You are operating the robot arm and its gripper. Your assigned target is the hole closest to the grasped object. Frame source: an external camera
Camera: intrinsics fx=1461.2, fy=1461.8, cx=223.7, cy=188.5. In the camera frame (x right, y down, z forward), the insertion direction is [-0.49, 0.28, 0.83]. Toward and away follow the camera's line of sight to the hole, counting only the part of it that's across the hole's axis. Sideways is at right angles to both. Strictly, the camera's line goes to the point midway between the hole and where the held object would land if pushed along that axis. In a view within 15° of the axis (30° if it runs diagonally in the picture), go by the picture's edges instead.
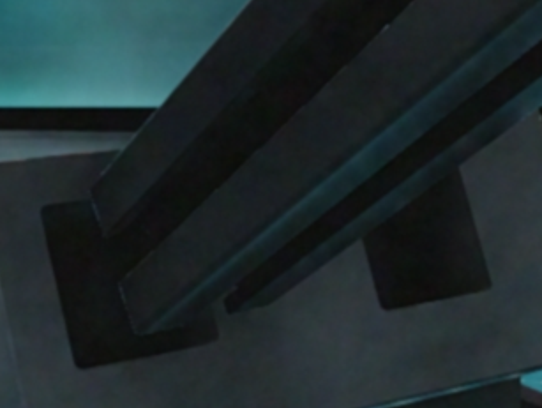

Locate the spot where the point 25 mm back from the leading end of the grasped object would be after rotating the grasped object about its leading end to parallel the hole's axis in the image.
x=285, y=189

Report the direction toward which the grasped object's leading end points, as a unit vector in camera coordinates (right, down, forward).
[-0.40, 0.38, 0.84]

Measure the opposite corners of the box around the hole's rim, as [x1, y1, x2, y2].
[38, 187, 220, 370]

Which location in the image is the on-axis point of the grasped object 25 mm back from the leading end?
x=266, y=168

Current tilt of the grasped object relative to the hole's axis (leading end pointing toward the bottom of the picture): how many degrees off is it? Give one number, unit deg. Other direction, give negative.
7

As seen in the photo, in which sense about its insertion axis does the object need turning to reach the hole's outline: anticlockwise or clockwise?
clockwise

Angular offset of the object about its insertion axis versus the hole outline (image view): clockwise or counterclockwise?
counterclockwise

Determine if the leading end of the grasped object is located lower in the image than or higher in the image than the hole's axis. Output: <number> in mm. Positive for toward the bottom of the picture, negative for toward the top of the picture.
-0.2

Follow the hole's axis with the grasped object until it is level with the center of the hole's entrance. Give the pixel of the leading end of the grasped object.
x=130, y=273

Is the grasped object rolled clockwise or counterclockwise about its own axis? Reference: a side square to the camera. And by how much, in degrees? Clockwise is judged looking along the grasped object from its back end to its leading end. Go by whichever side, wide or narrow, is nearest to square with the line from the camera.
28 deg clockwise

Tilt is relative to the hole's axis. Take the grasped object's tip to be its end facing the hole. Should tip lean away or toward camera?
toward

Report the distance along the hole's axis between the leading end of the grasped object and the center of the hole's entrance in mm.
15.1 mm
